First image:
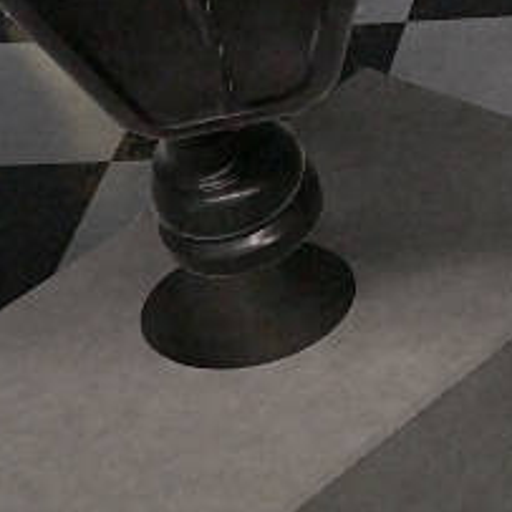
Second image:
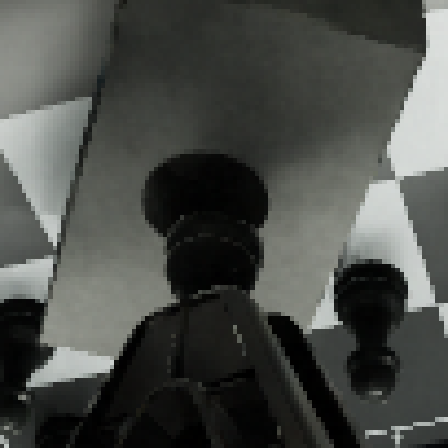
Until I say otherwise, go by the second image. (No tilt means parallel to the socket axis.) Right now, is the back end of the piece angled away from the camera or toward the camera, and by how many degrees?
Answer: Away from the camera, 9 degrees

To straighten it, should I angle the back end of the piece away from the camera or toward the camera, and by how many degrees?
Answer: Toward the camera, 9 degrees

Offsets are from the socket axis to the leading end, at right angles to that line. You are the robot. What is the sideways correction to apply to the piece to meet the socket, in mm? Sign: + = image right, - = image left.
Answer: -1.7 mm

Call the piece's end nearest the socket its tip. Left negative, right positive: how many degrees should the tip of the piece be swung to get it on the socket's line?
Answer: -3°

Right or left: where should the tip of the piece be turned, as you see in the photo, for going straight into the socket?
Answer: left
